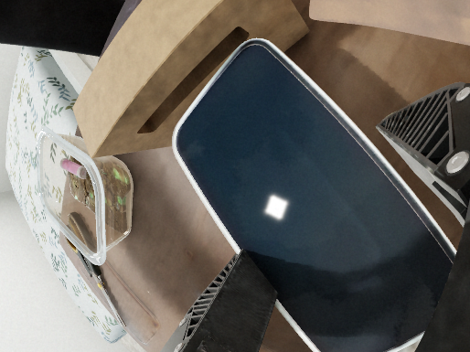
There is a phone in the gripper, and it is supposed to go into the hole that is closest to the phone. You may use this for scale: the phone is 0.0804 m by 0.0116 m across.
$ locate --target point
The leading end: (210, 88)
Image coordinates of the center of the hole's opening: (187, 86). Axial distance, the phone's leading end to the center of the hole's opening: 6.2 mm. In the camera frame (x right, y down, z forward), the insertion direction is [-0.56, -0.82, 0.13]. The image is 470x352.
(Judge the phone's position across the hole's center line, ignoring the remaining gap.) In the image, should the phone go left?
Yes
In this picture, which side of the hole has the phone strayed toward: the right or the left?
It has strayed toward the right.
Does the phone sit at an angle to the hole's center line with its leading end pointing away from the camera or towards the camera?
away
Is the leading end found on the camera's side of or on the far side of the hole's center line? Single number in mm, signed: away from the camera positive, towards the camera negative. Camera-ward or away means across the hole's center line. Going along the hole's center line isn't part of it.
5.1
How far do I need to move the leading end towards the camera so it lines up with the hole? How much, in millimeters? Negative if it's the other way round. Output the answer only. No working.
5.1
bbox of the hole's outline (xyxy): [135, 25, 251, 133]
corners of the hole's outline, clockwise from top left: (238, 25), (251, 34), (153, 132), (135, 133)
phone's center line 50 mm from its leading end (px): (264, 159)
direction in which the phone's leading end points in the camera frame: [-0.58, -0.74, 0.34]
